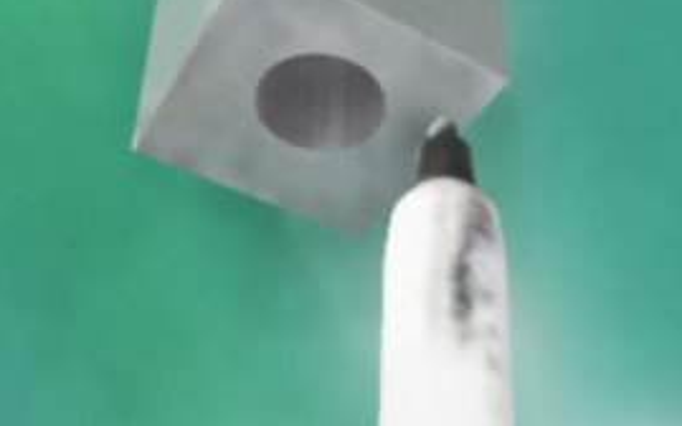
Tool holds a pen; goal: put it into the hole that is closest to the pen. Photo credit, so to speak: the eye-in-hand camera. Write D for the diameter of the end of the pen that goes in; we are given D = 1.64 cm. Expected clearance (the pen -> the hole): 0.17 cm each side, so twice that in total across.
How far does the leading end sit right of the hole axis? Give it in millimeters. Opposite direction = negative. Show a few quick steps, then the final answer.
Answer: Leading end at x=443, y=121, hole at x=321, y=105
Gap along the axis ≈ 4.2 mm
Pushed straight in, it lands at x=443, y=100
Its miss has a component of 122.1 px right
Scale that way ≈ 6.67 px/mm
Offset = 122.1 / 6.67 = 18.3 mm
=> +18.3
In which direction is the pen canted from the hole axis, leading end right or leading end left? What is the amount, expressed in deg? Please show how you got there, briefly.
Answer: Leading end at x=443, y=121
30 mm back along its center line: x=445, y=284
If it were straight, that would be at x=449, y=286
The difference has a component of 4.4 px left
At about 7.5 px/mm, that's 4.4 / 7.5 = 0.6 mm
Its rear end leans asin(0.6 / 30) = 1° that way, so its leading end points right
=> 1° right
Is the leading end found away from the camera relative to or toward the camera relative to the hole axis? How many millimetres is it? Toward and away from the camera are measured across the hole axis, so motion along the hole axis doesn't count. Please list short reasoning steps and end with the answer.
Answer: Leading end at x=443, y=121, hole at x=321, y=105
Gap along the axis ≈ 4.2 mm
Pushed straight in, it lands at x=443, y=100
Its miss has a component of 7.3 px toward the camera
Scale that way ≈ 4.96 px/mm
Offset = 7.3 / 4.96 = 1.5 mm
=> 1.5 mm toward
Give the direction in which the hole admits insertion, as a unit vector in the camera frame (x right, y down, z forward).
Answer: [-0.02, -0.87, 0.50]
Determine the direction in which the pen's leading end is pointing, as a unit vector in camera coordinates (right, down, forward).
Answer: [-0.01, -0.86, 0.51]
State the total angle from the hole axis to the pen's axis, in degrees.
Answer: 1
